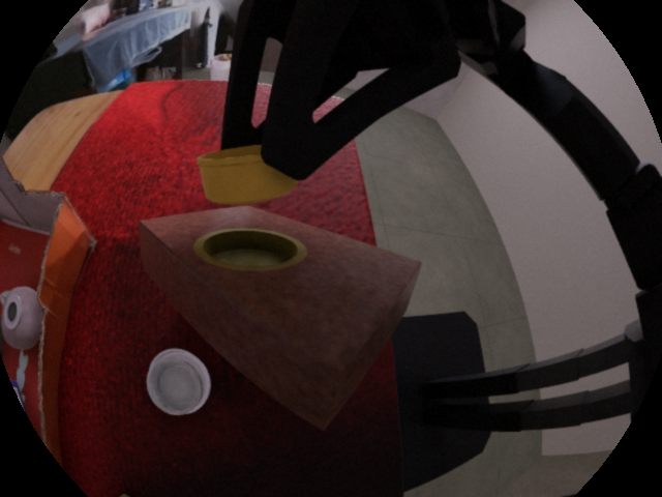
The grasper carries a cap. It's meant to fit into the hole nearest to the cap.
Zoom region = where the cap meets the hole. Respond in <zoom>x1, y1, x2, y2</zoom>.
<zoom>160, 90, 360, 290</zoom>
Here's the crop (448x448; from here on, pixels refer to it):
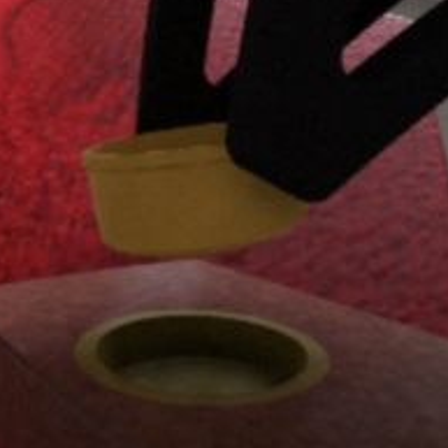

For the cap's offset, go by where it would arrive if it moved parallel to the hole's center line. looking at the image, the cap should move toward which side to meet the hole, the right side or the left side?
the right side

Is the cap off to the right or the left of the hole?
It's off to the left.

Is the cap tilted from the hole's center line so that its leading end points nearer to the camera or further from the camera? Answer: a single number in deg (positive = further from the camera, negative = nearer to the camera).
8

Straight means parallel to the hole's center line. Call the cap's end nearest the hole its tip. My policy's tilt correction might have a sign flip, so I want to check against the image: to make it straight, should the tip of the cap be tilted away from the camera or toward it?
The tip should be tilted toward the camera.

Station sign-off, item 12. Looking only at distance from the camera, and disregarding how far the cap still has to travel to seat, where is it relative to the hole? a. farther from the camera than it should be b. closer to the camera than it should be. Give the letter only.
a

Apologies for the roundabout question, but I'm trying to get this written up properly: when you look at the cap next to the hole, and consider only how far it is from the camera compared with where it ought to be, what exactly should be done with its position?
Move it closer to the camera

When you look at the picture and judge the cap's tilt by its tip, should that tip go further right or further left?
The tip should go further left.
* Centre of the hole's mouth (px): (202, 347)
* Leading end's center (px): (203, 224)
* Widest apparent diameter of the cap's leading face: 207 px
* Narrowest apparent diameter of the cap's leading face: 55 px
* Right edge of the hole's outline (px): (307, 352)
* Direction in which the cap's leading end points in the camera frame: [-0.01, 0.86, 0.50]
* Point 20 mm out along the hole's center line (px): (212, 213)
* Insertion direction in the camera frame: [-0.16, 0.93, 0.33]
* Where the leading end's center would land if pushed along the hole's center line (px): (195, 343)
